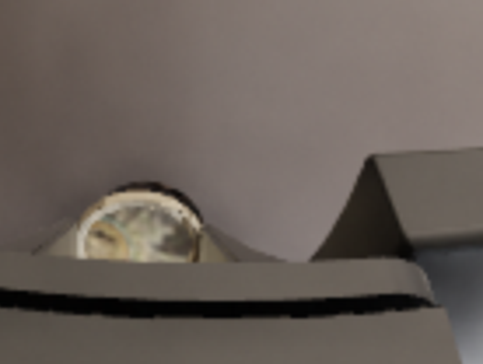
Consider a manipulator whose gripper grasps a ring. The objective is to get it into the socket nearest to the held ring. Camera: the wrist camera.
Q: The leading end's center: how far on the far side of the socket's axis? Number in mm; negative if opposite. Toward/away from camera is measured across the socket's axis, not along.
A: -3.3

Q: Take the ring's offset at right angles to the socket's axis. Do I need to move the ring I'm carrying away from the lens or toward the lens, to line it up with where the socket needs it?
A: I need to move it away from the lens.

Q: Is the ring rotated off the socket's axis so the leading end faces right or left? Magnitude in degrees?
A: right, 1°

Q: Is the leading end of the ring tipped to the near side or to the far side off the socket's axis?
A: near side

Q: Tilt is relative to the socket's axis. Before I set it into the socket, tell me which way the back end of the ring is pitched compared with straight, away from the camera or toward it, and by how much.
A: Away from the camera by 19°
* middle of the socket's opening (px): [145, 237]
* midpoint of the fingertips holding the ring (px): [136, 236]
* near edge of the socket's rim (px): [145, 180]
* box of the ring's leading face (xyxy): [74, 190, 203, 287]
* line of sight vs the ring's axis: 39°
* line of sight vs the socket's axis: 20°

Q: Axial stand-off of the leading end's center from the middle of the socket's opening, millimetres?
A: Can't tell exactly at this size: probably 8 to 27 mm. A closer look would help.
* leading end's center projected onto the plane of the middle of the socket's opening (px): [139, 225]
